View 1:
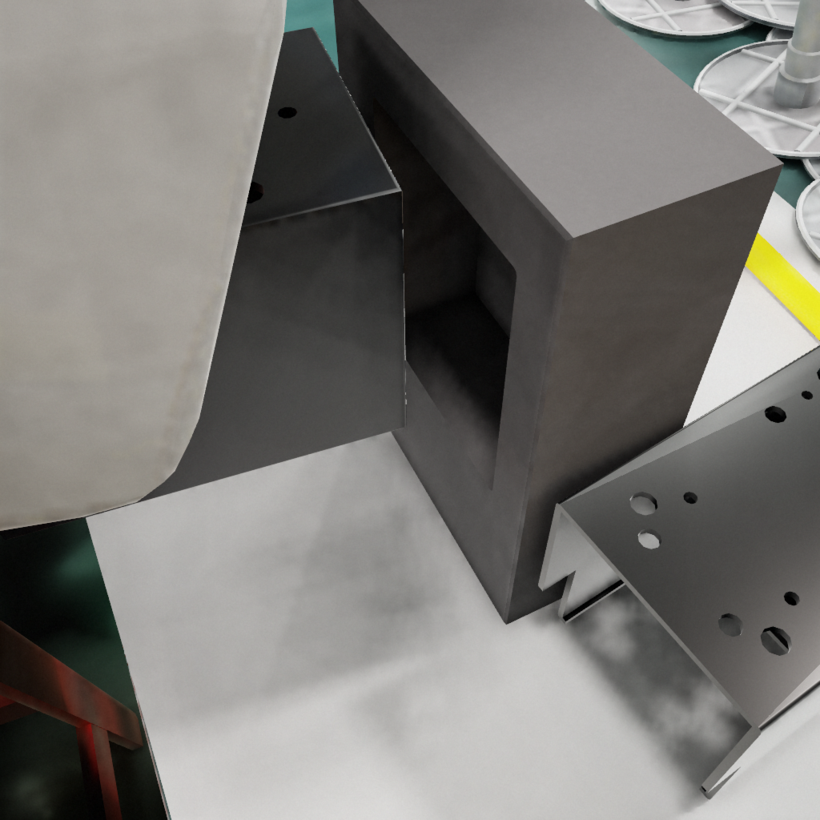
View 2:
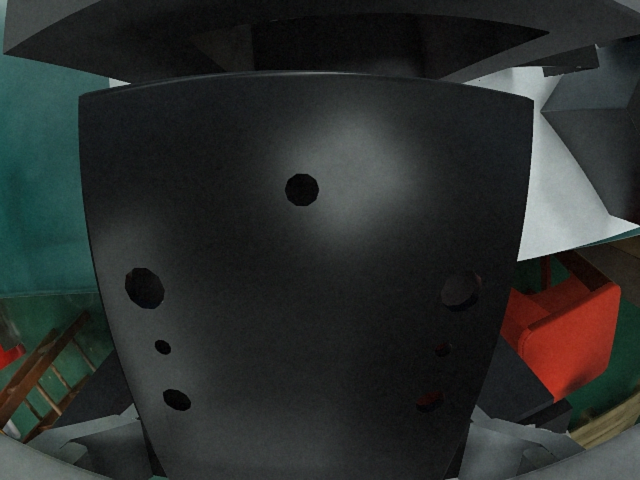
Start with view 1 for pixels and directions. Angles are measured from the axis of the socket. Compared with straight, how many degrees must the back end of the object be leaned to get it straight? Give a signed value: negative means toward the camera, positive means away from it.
-5°

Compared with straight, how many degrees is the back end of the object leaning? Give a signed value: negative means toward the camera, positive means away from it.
+5°

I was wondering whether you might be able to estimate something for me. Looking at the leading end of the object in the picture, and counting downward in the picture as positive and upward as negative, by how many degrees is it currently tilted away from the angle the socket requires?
+5°

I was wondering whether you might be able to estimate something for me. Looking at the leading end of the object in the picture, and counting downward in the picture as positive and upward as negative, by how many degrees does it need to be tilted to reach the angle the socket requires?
-5°

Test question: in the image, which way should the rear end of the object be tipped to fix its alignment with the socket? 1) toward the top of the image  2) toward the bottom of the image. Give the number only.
2

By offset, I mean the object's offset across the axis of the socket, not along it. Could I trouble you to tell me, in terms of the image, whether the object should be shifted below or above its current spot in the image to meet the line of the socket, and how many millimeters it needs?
Below, 21 mm

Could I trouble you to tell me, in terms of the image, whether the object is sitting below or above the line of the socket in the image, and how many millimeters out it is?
Above, 21 mm

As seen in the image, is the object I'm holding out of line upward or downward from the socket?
upward
